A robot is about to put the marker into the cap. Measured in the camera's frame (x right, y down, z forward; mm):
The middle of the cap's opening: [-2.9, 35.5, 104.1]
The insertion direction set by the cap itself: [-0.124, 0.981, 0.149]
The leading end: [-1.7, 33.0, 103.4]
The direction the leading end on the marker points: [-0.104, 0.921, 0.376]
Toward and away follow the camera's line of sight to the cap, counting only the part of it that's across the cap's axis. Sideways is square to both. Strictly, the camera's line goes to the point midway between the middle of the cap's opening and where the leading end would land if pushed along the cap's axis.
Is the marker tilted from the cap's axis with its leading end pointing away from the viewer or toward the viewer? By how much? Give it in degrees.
14 deg away

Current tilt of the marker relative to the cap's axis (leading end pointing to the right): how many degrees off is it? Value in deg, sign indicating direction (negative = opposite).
0

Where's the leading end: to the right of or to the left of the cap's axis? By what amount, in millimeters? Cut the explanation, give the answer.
1 mm right
